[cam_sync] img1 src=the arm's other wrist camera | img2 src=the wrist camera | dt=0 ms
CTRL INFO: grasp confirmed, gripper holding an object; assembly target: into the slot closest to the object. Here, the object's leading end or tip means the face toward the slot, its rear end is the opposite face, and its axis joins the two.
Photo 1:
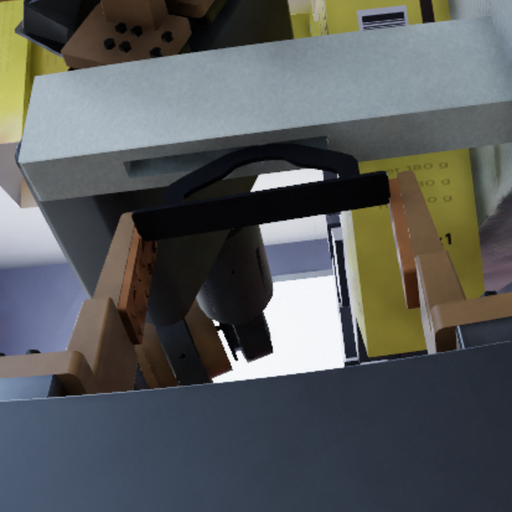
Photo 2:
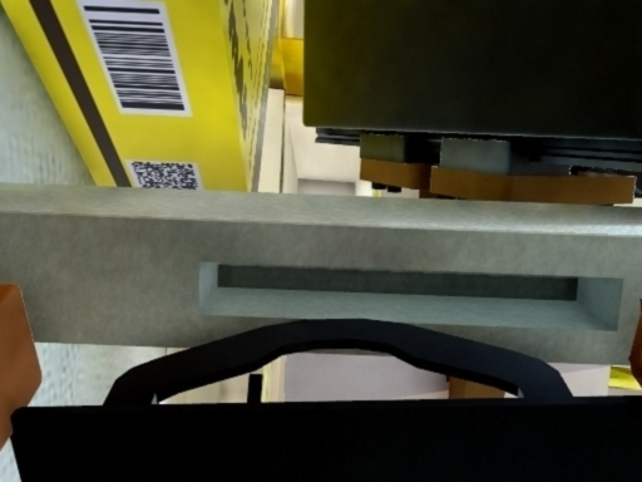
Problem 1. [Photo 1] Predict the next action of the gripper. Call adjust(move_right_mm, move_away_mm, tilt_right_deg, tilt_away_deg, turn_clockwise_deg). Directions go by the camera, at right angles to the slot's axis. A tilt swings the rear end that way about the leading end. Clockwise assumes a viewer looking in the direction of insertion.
adjust(-9.3, 4.9, 2, 12, 3)
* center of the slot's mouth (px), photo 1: (225, 157)
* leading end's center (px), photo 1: (259, 147)
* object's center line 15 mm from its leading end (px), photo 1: (260, 183)
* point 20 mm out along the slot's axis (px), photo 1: (227, 217)
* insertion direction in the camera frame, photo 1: [-0.08, -0.76, 0.65]
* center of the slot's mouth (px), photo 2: (409, 296)
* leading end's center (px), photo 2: (334, 323)
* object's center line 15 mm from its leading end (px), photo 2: (336, 391)
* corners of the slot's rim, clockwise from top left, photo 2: (198, 261), (623, 278), (617, 331), (198, 314)
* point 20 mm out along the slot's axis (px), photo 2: (432, 348)
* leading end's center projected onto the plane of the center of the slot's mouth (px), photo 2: (334, 320)
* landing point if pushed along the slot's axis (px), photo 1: (259, 144)
